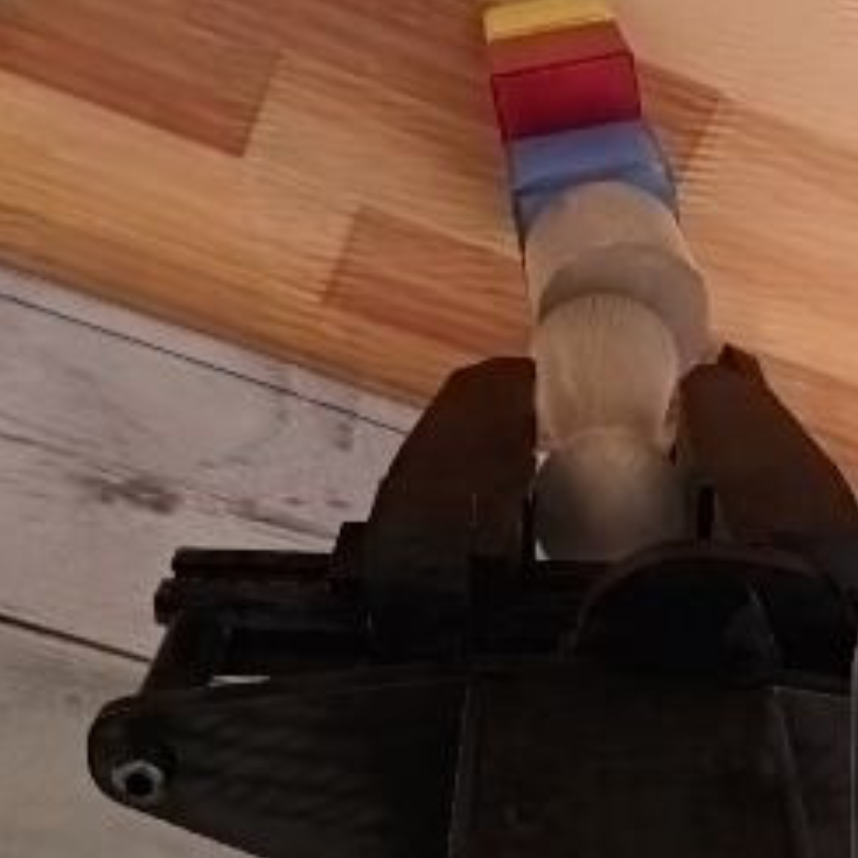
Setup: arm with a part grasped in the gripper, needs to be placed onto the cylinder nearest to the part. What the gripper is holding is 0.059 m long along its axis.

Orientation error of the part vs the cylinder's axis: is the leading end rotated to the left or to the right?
Right
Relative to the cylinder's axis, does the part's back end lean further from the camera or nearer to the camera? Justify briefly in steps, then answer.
If it were straight, the part would be seen about 28° from end-on
It's seen about 22° from end-on
Its back end leans 28 - 22 = 6° nearer to the camera, so its leading end points further from the camera
Answer: Nearer
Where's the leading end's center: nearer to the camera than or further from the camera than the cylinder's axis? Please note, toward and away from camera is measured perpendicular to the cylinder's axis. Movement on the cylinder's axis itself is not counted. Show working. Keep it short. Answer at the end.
Leading end at [602, 363], cylinder at [623, 321]
Gap along the axis ≈ 3.3 mm
Pushed straight on, it lands at [600, 353]
Its miss has a component of 25.3 px further from the camera
Scale that way ≈ 5.42 px/mm
Offset = 25.3 / 5.42 = 4.7 mm
Answer: Further
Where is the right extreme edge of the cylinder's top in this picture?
[710, 298]
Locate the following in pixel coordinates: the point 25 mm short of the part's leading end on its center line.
[605, 427]
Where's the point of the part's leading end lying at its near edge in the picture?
[584, 294]
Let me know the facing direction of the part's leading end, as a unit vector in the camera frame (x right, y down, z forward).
[0.06, -0.23, 0.97]
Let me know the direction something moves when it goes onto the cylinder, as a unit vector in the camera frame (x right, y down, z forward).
[-0.04, -0.32, 0.95]
